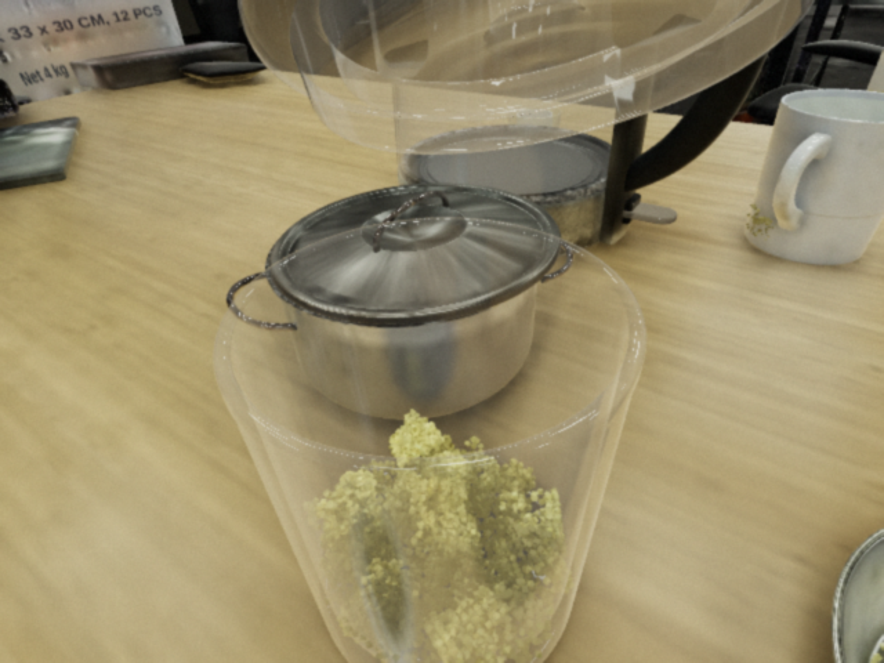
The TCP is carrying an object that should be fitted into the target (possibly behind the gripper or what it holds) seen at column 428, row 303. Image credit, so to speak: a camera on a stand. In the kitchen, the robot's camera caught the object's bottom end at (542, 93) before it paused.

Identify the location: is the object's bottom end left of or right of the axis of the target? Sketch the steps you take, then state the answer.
Bottom at (542, 93), target at (428, 303)
Gap along the axis ≈ 39.2 mm
Pushed straight in, it lands at (529, 292)
Its miss has a component of 100.4 px right
Scale that way ≈ 4.78 px/mm
Offset = 100.4 / 4.78 = 21.0 mm
So: Right
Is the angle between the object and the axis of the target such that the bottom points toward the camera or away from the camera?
Toward
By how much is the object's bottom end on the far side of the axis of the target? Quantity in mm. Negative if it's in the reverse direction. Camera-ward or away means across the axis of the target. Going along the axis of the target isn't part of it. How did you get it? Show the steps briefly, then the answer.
Bottom at (542, 93), target at (428, 303)
Gap along the axis ≈ 39.2 mm
Pushed straight in, it lands at (529, 292)
Its miss has a component of 10.0 px away from the camera
Scale that way ≈ 2.61 px/mm
Offset = 10.0 / 2.61 = 3.8 mm
So: 3.8
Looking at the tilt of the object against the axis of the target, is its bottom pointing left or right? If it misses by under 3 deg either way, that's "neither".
Right
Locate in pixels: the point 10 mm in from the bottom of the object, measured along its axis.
(535, 30)
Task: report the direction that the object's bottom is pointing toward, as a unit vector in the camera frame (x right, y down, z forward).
[0.15, 0.98, 0.10]
